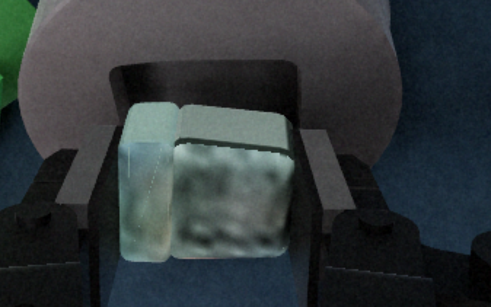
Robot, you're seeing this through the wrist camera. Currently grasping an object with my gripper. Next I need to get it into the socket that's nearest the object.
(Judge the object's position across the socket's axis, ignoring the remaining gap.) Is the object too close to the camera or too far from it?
Too far

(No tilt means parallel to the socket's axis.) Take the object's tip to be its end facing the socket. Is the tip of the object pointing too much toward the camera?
No

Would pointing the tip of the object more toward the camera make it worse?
No

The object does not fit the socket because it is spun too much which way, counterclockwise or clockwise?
clockwise

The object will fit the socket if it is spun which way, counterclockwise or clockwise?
counterclockwise
